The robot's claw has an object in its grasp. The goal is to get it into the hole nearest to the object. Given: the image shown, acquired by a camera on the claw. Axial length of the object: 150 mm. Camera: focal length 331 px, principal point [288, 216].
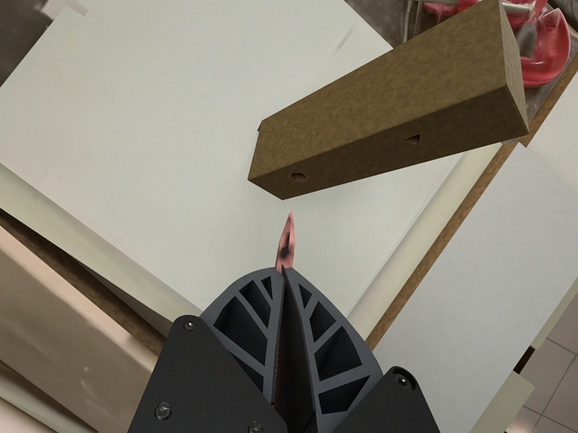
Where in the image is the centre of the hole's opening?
[298, 177]
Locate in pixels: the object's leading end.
[291, 209]
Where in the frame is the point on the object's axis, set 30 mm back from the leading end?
[284, 262]
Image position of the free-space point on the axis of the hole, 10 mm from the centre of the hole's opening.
[295, 195]
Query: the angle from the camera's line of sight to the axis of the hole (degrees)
61°
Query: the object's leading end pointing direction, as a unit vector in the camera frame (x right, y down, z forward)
[0.11, -0.72, 0.69]
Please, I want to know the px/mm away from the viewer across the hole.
1.0
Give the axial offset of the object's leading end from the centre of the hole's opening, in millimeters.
18.7 mm
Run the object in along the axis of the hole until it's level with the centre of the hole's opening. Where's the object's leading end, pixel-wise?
[298, 174]
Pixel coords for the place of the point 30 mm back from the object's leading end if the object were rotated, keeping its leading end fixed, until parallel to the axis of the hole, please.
[279, 272]
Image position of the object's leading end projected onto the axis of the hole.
[292, 211]
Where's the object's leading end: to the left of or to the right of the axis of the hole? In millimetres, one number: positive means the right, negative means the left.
-0.3
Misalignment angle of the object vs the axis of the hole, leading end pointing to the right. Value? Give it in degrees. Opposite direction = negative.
-2
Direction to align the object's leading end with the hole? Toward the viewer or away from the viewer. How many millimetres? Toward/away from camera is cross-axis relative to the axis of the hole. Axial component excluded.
away, 2.1 mm
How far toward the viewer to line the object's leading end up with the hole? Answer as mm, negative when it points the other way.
-2.1
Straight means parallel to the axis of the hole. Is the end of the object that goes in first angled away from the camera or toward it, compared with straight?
away
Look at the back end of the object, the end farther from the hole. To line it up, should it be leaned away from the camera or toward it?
Away
